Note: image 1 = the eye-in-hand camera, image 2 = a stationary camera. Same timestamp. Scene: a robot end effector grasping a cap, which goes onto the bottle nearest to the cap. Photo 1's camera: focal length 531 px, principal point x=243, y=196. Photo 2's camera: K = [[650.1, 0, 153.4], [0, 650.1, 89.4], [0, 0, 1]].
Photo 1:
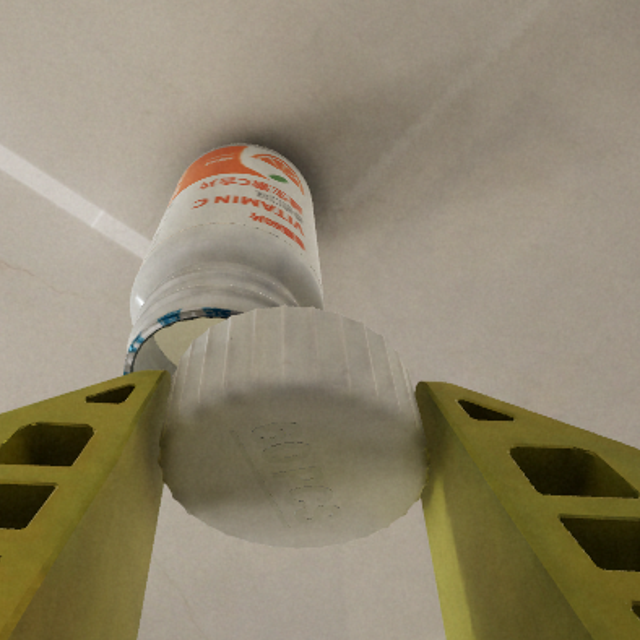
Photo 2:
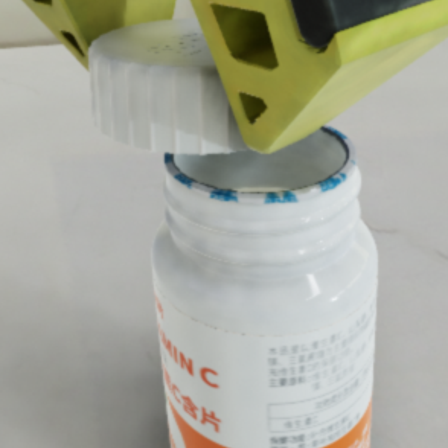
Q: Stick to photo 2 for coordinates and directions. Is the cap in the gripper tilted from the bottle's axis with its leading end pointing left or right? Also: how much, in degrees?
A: left, 2.1°
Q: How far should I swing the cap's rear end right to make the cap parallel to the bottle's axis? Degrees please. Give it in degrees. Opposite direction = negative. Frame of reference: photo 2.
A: -2.1
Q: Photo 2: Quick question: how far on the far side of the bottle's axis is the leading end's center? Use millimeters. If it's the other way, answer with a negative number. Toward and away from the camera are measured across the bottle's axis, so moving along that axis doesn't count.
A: 8.8
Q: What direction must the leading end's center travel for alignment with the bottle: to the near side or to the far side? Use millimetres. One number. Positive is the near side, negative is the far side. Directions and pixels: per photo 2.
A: 8.8
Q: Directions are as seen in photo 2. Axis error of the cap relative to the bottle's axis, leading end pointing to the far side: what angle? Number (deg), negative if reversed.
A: -2.6
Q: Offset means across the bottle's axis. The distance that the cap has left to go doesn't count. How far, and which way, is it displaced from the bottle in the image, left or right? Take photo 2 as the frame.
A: 11.1 mm left
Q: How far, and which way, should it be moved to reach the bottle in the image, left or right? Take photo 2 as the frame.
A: 11.1 mm right
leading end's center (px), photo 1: x=290, y=395
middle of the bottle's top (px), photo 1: x=215, y=385
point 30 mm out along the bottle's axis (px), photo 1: x=190, y=549
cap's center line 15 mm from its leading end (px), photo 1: x=291, y=475
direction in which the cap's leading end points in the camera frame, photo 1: [0.06, -0.48, 0.87]
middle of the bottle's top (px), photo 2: x=258, y=149
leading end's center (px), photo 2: x=198, y=113
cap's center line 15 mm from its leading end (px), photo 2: x=196, y=39
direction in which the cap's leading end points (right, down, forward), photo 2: [0.04, 0.95, 0.30]
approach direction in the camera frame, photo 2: [0.08, 0.94, 0.34]
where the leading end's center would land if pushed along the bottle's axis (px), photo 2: x=199, y=132
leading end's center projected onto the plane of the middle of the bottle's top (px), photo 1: x=289, y=378
